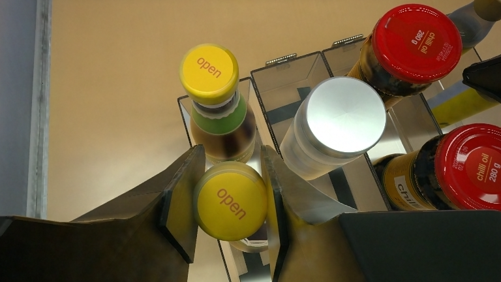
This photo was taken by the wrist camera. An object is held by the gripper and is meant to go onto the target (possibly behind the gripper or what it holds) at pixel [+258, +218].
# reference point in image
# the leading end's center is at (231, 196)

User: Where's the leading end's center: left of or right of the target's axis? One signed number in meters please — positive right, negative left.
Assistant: -0.013
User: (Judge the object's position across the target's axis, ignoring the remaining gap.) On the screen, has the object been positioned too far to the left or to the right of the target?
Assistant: It has been positioned too far to the left.
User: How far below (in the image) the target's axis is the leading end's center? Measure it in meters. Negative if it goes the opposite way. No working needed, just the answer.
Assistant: -0.010
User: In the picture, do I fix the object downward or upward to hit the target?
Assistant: Fix it downward in the picture.
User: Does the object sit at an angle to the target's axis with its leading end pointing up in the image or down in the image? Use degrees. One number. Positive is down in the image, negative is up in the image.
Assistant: -18
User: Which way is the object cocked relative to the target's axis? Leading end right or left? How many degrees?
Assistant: 1° left
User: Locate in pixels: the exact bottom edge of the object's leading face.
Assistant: (231, 231)
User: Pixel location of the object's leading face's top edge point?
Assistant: (231, 160)
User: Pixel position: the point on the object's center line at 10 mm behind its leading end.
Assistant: (230, 202)
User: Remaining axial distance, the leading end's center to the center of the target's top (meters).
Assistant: Can't tell exactly when looking along the axis: probably 0.001 to 0.016 m. A look from the side would help.
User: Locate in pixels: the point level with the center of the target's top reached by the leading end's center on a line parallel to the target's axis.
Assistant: (232, 197)
